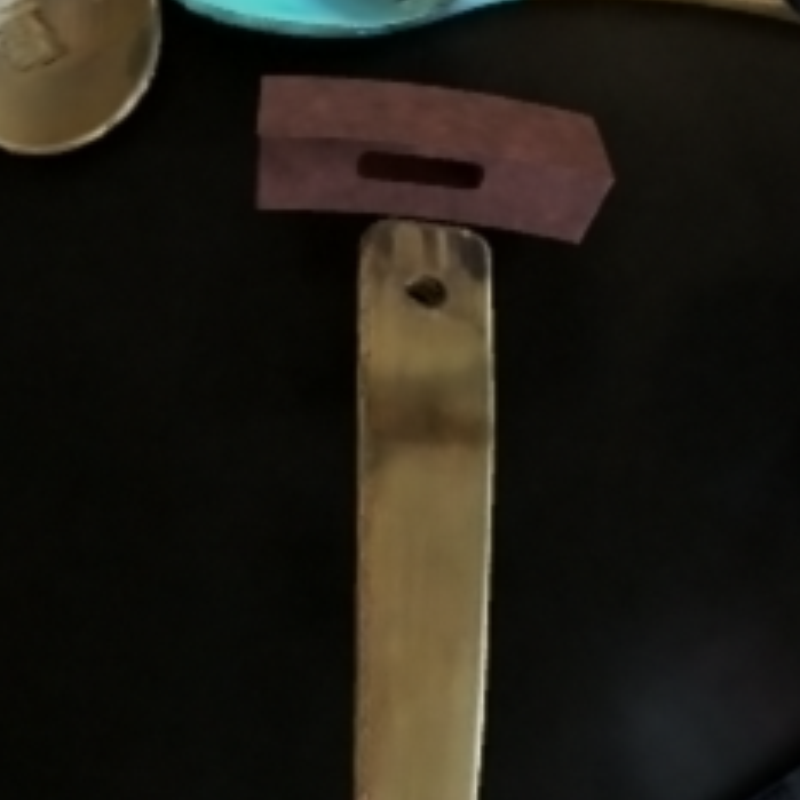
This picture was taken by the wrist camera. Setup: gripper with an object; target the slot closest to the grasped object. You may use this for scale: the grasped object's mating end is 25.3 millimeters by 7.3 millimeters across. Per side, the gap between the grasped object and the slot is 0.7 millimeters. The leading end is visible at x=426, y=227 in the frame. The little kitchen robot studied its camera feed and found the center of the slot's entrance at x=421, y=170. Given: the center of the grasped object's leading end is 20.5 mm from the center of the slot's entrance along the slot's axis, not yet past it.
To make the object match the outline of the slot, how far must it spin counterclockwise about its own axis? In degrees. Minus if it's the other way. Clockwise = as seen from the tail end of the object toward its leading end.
3

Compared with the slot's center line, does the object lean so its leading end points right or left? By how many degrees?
Right, 4°

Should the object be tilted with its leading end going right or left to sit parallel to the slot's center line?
Left

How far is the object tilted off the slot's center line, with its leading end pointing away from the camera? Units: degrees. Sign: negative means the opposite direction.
-15
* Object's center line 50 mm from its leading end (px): x=424, y=446
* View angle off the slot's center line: 38°
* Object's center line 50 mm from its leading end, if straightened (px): x=443, y=417
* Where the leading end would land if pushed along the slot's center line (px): x=420, y=170
